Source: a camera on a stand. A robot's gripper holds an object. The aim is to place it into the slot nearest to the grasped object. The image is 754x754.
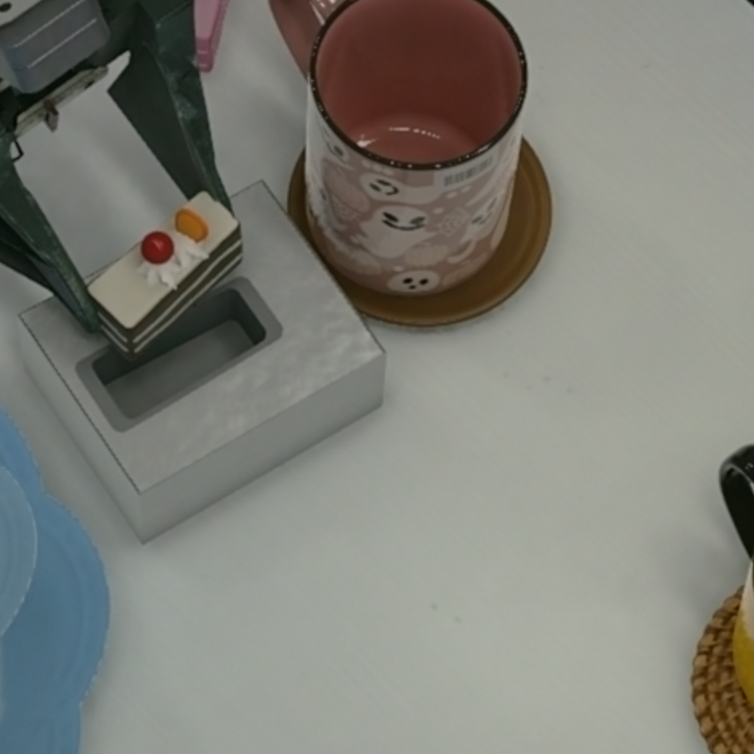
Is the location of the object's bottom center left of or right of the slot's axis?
left
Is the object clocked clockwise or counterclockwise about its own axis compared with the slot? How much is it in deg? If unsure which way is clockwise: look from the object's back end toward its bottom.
counterclockwise, 12°
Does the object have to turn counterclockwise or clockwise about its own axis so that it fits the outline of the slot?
clockwise
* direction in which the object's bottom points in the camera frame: [-0.06, 0.37, 0.93]
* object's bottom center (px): (167, 292)
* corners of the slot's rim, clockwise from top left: (87, 363), (232, 282), (272, 339), (127, 422)
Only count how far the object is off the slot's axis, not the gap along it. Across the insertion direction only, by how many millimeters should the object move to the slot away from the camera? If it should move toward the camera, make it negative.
-24 mm
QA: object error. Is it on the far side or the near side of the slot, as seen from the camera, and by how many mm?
Far side, 24 mm
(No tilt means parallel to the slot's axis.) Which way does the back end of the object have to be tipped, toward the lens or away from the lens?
Away from the lens
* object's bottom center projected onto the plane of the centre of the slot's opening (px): (167, 298)
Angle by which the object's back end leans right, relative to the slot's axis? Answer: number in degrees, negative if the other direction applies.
0
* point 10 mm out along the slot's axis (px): (179, 340)
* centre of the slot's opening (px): (180, 351)
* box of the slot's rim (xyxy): [87, 282, 272, 422]
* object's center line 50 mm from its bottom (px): (164, 240)
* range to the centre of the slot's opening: 155.2 cm
